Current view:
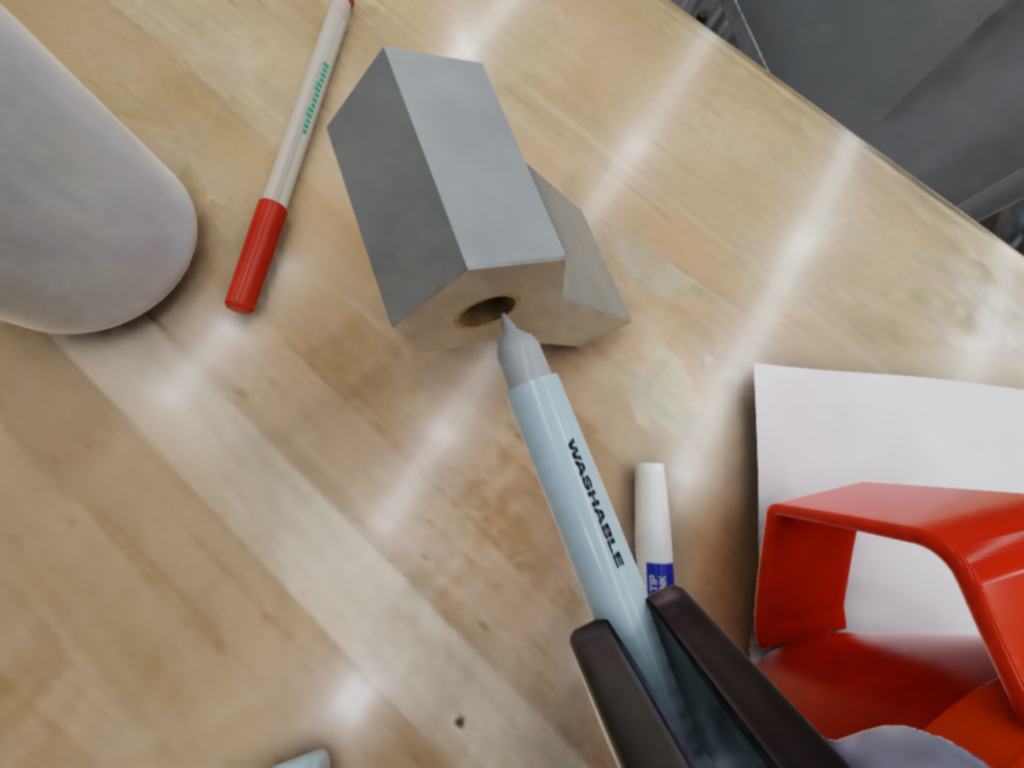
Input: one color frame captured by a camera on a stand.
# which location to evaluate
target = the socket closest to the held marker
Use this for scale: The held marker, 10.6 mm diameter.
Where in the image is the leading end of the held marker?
x=503, y=313

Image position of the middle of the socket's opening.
x=487, y=312

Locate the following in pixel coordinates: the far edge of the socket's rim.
x=491, y=321

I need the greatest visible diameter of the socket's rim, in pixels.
60

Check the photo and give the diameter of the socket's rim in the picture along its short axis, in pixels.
23

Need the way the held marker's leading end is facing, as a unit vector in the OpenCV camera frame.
[-0.36, -0.92, 0.15]

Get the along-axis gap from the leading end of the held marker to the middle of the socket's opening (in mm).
3

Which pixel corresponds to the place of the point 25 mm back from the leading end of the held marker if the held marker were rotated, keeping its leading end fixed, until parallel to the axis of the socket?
x=550, y=436

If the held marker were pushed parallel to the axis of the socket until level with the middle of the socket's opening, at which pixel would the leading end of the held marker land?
x=497, y=300

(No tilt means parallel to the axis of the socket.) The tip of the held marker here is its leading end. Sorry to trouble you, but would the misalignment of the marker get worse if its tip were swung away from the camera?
No

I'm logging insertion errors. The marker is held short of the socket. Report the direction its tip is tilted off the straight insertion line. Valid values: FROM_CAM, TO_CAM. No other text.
TO_CAM

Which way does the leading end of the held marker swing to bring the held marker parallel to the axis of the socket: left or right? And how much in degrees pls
0°

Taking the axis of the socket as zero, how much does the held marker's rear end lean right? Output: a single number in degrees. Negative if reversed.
0

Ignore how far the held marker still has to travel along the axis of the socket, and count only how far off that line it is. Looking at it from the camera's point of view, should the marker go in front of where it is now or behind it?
behind
